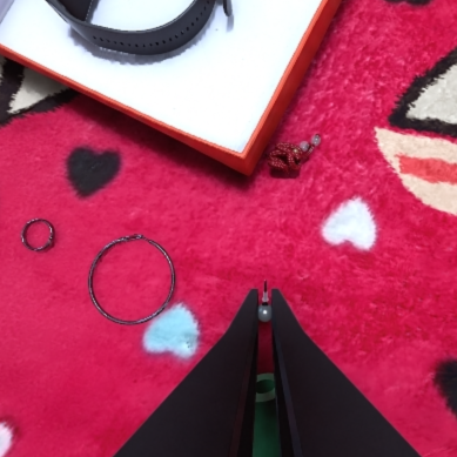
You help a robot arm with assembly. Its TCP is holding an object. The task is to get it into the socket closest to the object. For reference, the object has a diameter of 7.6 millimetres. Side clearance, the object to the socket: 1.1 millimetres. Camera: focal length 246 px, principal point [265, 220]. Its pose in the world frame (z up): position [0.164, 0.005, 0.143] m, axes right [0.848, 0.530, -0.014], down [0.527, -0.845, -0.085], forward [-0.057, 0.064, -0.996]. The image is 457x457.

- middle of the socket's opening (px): [264, 386]
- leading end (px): [264, 320]
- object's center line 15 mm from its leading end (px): [265, 287]
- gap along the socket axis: 0.0258 m
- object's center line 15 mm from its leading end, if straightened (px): [259, 285]
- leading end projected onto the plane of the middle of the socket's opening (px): [273, 383]
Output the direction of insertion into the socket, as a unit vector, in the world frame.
[0.65, -0.76, 0.00]
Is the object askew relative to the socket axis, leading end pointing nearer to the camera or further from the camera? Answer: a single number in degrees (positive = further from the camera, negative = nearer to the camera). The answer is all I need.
14
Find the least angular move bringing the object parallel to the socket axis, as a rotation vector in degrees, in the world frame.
[-10, -9, 10]
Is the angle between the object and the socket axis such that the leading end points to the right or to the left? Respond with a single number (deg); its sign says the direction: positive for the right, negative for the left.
-8
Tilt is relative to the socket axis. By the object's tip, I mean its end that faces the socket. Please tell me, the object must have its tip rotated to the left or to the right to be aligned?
To the right.
